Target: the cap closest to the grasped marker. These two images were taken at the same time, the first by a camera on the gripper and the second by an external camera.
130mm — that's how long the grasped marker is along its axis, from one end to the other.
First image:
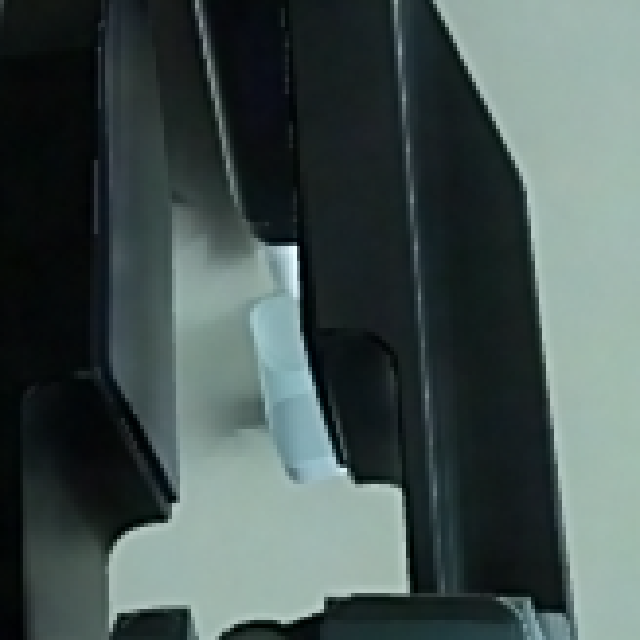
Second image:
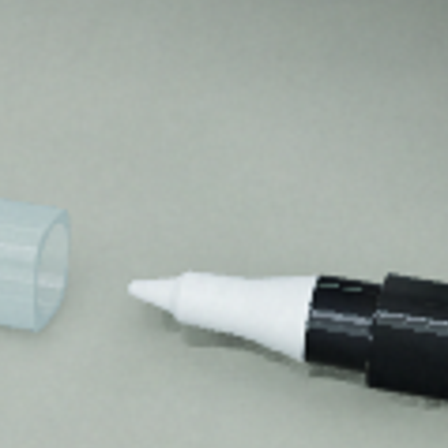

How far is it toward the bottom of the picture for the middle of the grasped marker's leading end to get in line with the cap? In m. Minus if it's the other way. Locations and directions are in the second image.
-0.0004
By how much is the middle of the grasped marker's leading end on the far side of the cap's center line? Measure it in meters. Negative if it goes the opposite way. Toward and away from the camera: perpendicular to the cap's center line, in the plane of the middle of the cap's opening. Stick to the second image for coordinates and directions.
-0.0001
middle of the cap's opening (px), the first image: [298, 329]
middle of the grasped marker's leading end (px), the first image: [296, 296]
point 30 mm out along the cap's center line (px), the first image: [280, 190]
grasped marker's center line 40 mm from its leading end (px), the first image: [263, 87]
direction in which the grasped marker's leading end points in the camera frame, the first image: [0.05, 0.56, 0.83]
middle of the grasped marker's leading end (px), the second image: [127, 287]
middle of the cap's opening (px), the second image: [52, 269]
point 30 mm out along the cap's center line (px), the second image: [371, 323]
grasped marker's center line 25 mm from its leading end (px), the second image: [394, 332]
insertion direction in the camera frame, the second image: [-0.98, -0.16, 0.09]
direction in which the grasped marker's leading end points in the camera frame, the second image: [-0.98, -0.17, 0.07]
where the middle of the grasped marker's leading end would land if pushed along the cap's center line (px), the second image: [51, 274]
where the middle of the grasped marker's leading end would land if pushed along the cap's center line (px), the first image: [299, 326]
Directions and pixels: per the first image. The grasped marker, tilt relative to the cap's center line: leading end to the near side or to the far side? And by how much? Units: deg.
0 deg
